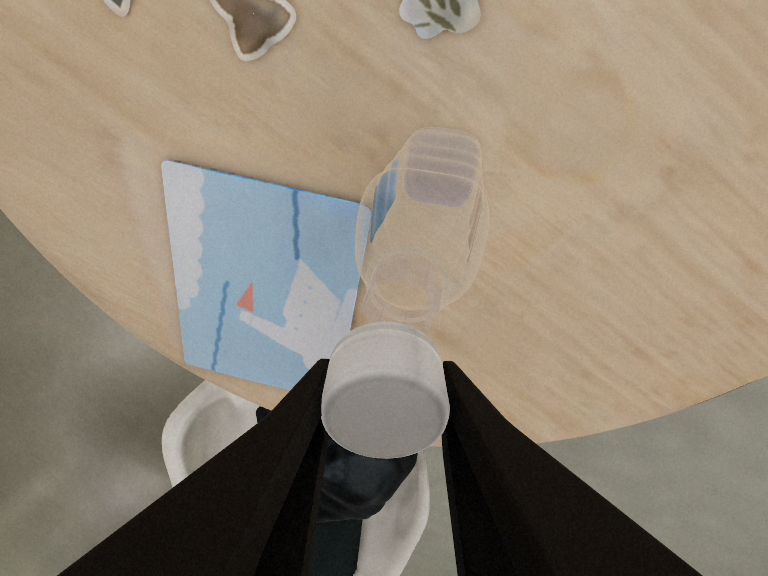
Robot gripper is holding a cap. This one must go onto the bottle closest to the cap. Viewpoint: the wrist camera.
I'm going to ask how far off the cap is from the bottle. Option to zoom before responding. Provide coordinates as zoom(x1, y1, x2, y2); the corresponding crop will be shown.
zoom(280, 220, 520, 460)
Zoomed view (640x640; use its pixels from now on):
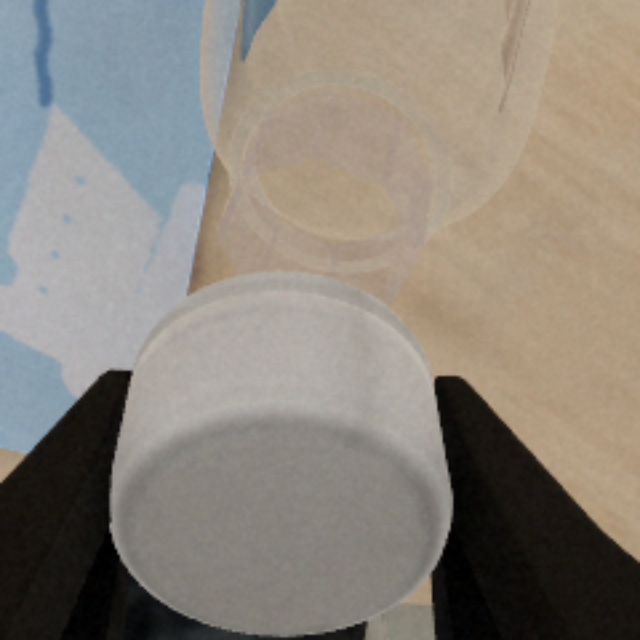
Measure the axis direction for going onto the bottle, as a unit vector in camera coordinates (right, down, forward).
[0.19, -0.50, 0.84]
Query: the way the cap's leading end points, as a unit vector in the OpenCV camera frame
[0.02, -0.51, 0.86]
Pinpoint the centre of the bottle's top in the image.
(317, 239)
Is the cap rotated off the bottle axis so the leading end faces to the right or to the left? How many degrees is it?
Left, 10°
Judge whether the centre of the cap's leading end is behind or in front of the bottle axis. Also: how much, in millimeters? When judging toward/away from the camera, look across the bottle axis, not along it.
Behind, 2.0 mm
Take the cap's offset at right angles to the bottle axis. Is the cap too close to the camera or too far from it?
Too far
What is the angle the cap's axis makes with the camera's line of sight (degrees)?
42°
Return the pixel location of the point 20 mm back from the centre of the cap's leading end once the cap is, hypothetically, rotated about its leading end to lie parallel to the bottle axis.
(242, 519)
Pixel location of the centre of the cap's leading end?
(281, 378)
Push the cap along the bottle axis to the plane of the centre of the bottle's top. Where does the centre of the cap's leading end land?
(317, 252)
